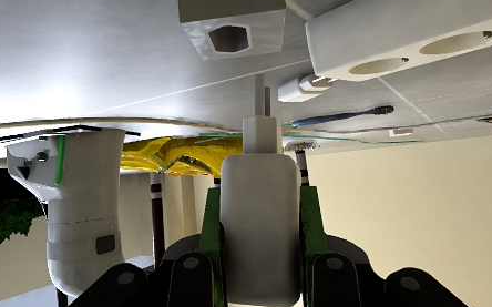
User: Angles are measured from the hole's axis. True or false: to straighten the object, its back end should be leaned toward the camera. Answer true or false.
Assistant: false
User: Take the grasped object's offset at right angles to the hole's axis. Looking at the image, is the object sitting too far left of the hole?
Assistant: No
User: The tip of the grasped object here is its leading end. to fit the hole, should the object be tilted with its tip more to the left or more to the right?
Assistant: left
